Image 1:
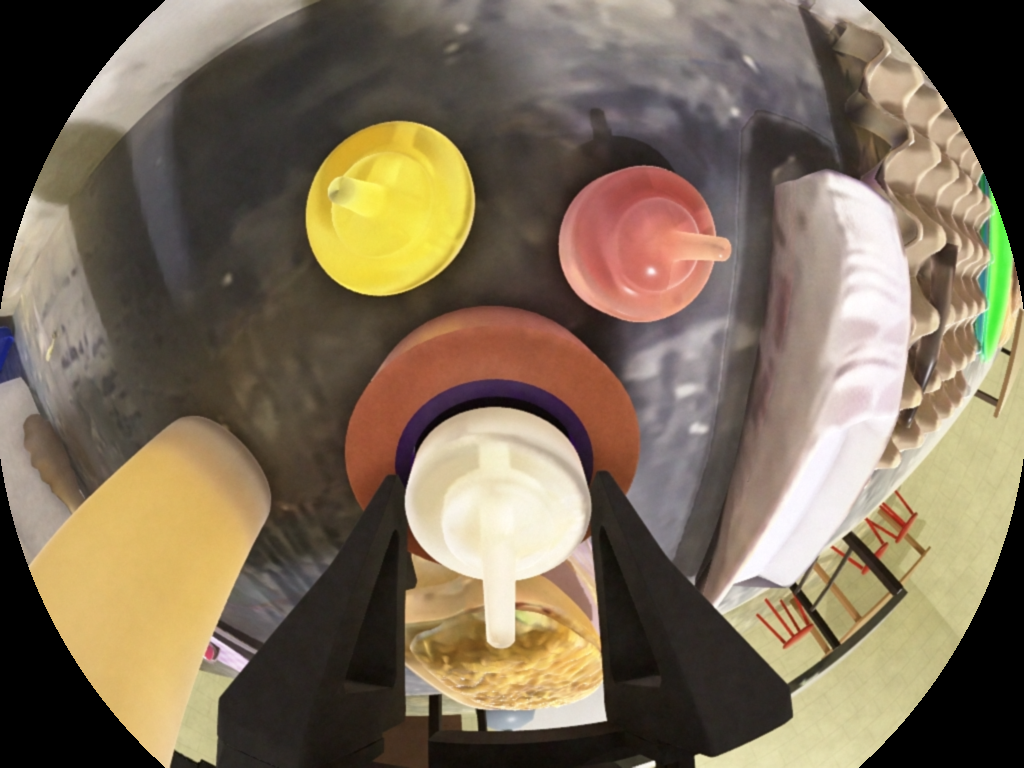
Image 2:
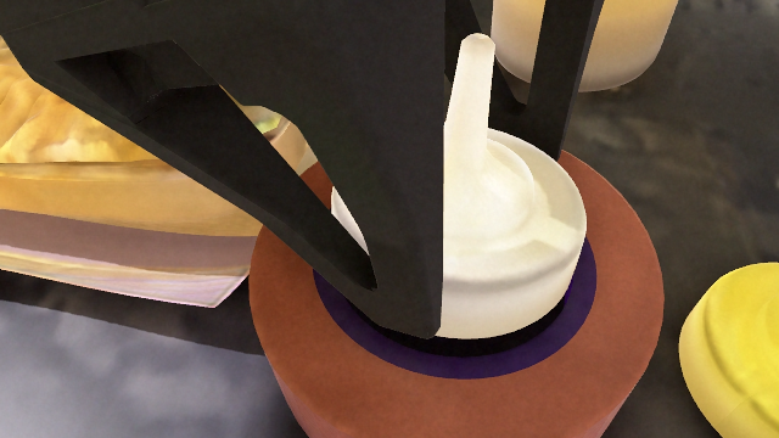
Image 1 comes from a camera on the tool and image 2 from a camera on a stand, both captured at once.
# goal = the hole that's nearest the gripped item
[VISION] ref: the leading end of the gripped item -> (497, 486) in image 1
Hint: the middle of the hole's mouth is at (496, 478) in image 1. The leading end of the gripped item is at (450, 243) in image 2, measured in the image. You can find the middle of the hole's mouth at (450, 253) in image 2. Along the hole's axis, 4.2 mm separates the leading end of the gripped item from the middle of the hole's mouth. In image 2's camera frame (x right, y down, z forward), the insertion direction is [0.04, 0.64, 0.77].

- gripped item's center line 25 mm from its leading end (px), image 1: (498, 544)
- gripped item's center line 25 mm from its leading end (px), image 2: (461, 165)
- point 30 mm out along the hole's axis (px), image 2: (456, 166)
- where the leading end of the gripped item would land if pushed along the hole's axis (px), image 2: (450, 253)
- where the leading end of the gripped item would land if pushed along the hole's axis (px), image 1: (496, 478)

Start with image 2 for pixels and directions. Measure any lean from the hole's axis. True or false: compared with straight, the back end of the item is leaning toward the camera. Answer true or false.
false

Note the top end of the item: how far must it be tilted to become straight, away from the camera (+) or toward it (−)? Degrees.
-3°

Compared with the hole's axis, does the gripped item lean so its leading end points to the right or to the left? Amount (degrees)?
3° left

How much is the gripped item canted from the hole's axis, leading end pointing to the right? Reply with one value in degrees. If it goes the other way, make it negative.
-3
